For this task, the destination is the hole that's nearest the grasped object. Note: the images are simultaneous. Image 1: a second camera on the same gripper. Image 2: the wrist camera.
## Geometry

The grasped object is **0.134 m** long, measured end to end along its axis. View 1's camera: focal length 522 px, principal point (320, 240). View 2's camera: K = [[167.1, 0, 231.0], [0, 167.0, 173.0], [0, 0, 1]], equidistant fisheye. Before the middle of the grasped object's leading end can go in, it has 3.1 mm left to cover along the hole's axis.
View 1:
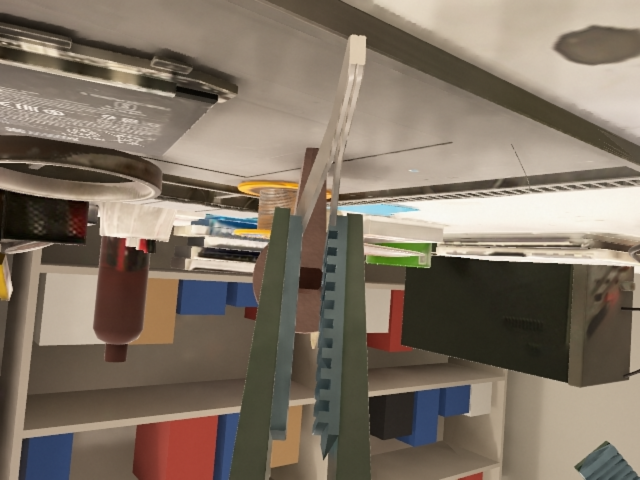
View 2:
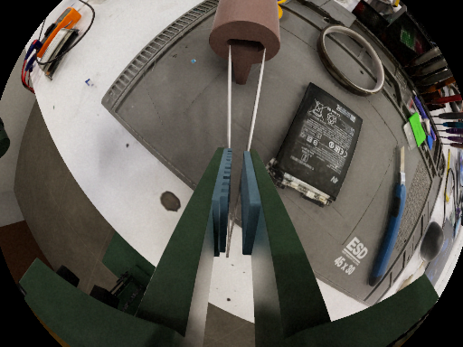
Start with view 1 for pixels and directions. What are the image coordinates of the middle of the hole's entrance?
(305, 280)

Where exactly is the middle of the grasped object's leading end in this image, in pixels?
(300, 287)

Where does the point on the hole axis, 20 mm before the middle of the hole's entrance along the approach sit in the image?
(308, 282)

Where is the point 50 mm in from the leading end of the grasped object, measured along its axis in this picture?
(310, 247)

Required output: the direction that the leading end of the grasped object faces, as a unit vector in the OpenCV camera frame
[-0.09, 0.31, 0.95]

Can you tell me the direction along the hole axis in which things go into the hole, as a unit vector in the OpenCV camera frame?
[-0.08, 0.04, 1.00]

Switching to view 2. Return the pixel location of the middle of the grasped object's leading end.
(247, 46)

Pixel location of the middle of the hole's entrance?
(244, 45)

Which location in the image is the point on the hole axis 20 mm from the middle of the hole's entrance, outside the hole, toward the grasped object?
(241, 73)

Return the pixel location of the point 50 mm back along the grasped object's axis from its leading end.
(239, 135)

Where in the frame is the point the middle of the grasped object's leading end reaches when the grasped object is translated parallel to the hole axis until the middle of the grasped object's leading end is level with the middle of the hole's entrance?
(247, 42)

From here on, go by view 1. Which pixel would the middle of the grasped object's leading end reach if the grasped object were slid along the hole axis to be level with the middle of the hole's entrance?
(300, 287)

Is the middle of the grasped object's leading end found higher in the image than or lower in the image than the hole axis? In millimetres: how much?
Lower, 2.5 mm

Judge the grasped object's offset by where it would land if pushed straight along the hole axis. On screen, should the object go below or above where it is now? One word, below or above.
above

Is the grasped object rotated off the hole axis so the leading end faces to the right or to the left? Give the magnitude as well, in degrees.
Left, 1 deg

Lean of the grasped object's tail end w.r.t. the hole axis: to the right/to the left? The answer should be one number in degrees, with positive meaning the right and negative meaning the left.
1

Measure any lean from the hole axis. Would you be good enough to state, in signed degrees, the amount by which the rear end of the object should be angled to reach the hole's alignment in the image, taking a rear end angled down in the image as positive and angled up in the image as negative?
+16°

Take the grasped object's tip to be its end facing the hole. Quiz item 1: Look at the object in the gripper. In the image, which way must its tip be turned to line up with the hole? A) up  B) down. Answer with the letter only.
A
